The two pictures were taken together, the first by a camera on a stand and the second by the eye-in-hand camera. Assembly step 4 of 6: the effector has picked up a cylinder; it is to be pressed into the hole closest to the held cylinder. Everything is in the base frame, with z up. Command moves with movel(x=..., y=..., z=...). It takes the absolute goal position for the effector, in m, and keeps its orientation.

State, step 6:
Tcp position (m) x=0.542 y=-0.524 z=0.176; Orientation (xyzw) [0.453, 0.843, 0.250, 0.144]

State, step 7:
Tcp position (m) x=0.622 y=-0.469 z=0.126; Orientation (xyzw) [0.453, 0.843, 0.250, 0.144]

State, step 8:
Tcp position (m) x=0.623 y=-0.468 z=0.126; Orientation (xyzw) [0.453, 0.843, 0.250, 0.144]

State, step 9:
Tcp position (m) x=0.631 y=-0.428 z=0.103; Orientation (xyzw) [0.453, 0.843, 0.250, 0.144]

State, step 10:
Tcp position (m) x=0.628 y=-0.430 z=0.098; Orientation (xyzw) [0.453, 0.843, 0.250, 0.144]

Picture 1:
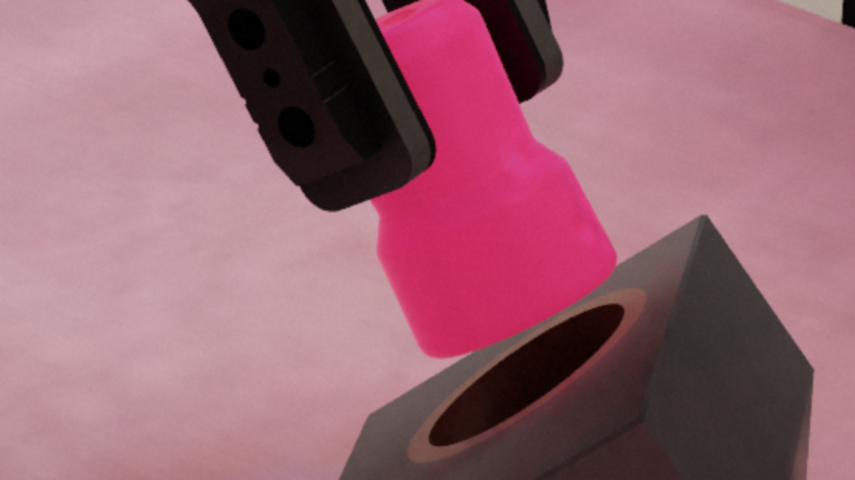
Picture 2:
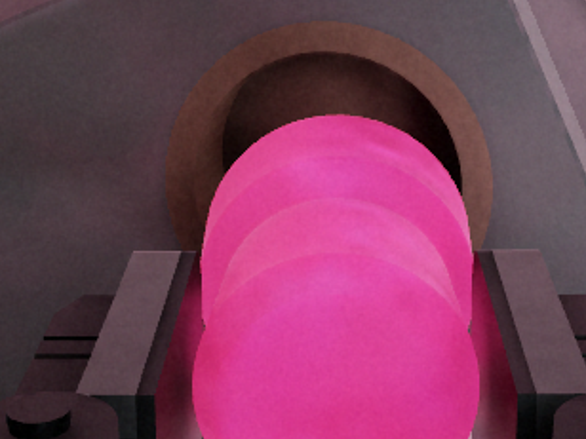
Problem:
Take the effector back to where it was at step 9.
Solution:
movel(x=0.631, y=-0.428, z=0.103)

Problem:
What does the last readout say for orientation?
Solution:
[0.453, 0.843, 0.250, 0.144]
